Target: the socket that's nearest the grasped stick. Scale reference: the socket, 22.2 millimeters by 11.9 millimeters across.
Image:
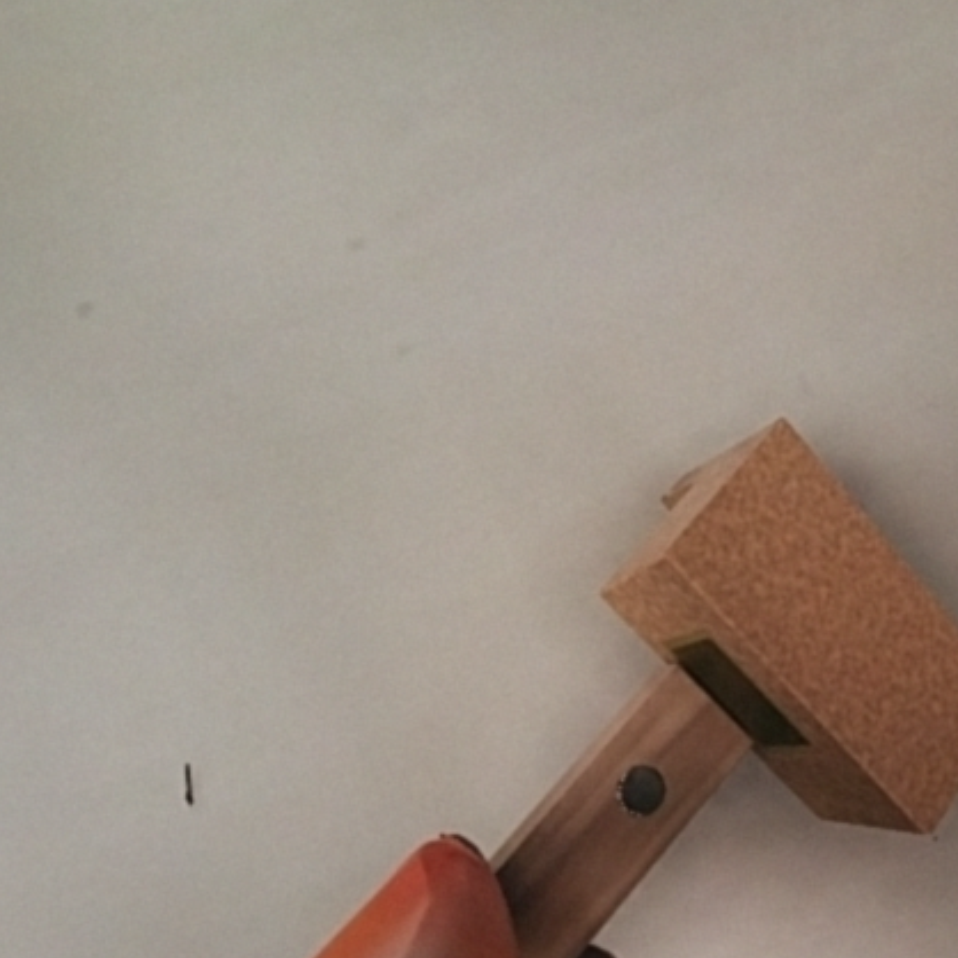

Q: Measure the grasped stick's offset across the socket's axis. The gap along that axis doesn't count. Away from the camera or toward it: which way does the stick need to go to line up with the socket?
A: toward

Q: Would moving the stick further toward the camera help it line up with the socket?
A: Yes

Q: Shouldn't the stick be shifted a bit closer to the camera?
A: Yes

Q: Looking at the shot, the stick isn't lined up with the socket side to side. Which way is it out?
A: Left

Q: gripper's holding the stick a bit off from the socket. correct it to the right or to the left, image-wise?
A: to the right

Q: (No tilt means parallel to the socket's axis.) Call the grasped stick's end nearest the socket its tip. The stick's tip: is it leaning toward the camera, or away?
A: toward

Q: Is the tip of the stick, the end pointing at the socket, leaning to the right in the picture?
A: Yes

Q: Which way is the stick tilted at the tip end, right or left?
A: Right
